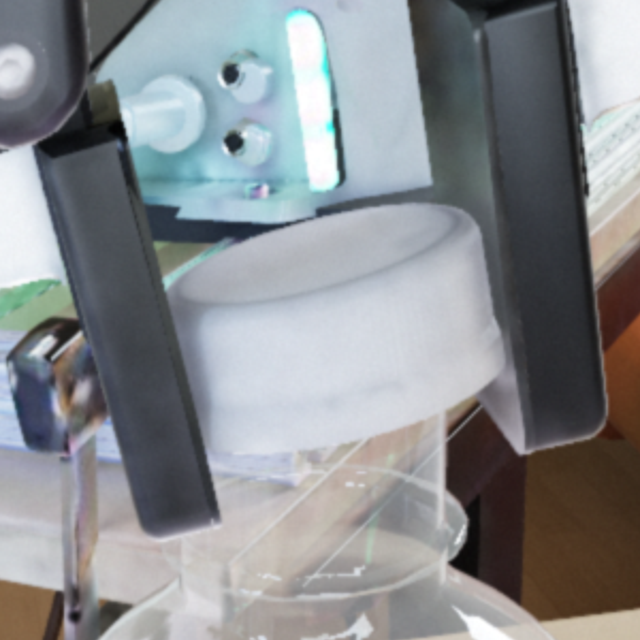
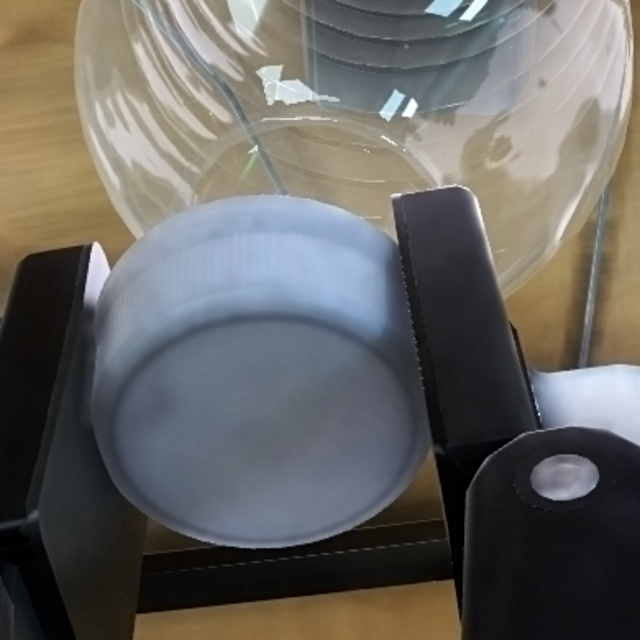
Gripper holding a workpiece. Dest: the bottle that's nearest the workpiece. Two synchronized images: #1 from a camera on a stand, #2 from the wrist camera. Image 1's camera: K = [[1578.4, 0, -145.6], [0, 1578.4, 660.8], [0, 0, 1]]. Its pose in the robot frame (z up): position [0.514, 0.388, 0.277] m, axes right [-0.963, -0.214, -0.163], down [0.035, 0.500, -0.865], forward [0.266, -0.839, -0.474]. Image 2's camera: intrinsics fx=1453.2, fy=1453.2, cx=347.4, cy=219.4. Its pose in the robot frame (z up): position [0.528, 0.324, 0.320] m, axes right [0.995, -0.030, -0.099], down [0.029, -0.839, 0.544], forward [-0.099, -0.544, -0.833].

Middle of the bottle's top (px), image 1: (308, 515)
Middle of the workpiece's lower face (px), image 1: (336, 387)
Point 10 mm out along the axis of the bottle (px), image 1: (305, 414)
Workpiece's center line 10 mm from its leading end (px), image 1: (314, 279)
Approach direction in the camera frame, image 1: [0.16, 0.87, 0.47]
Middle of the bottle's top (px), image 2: (314, 255)
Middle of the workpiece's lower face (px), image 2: (264, 334)
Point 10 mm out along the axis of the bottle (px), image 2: (300, 322)
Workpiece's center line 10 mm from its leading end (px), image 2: (266, 415)
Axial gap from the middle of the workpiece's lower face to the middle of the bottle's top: 12.4 mm
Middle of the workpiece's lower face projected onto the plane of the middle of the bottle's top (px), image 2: (284, 250)
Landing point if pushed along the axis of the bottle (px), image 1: (338, 515)
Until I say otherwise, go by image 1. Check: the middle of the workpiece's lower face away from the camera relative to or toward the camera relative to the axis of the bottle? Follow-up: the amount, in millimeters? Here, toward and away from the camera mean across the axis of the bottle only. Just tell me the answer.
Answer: Toward, 0.4 mm
